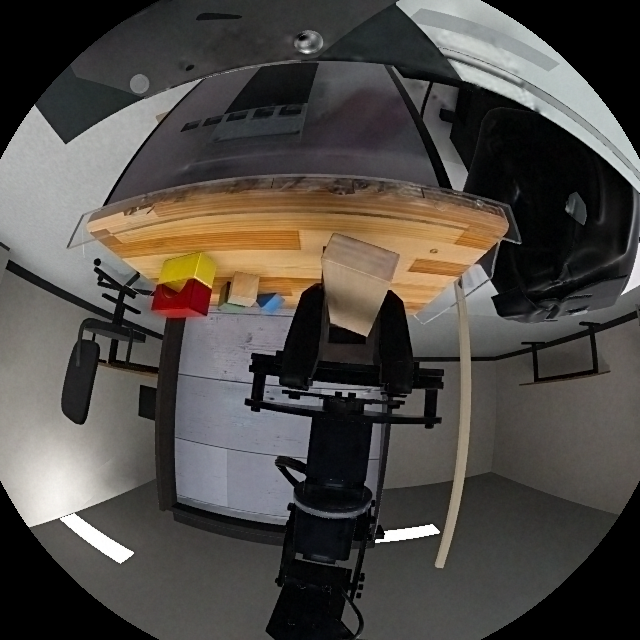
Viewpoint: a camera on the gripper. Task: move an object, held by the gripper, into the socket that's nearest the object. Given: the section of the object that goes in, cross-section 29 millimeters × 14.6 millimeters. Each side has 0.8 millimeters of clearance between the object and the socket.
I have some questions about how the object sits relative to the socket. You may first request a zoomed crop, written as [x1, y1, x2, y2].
[270, 200, 420, 350]
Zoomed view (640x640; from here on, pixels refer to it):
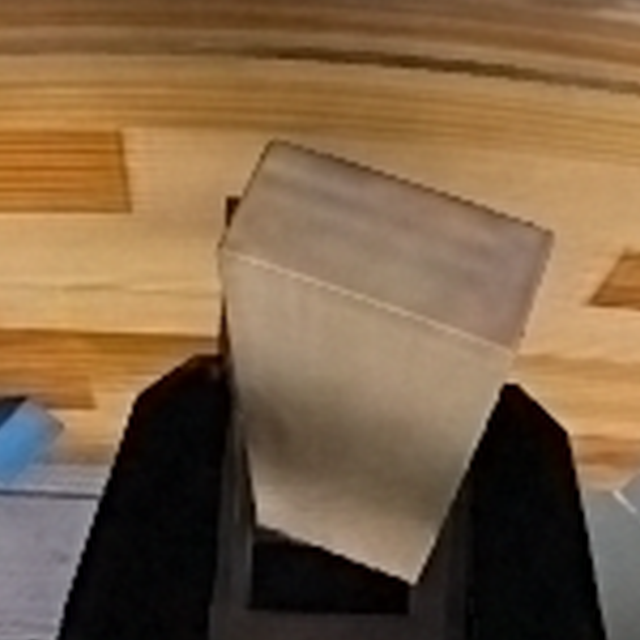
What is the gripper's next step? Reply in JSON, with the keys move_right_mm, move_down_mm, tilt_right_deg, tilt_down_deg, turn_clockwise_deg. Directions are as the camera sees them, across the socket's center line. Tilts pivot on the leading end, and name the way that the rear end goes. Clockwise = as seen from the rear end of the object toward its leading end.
{"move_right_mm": -3.4, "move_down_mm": 6.7, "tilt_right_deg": 0, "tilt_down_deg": 0, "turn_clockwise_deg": -21}
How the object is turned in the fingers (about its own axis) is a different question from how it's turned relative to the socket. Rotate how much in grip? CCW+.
+17.0°
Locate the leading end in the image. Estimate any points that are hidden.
(350, 516)
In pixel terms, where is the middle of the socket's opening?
(330, 568)
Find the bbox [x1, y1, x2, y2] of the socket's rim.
[243, 522, 416, 615]
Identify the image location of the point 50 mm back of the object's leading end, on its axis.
(363, 411)
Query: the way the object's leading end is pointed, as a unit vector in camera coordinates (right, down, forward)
[0.09, 0.27, 0.96]
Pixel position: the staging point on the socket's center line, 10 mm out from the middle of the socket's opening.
(331, 555)
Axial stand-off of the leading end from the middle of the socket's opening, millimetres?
Unclear when looking along the axis: about 0 to 18 mm. A side view would settle it.
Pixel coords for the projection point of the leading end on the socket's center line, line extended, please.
(331, 555)
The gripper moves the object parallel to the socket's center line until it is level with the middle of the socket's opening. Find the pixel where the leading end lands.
(348, 531)
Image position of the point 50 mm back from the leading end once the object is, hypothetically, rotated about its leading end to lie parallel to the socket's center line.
(363, 409)
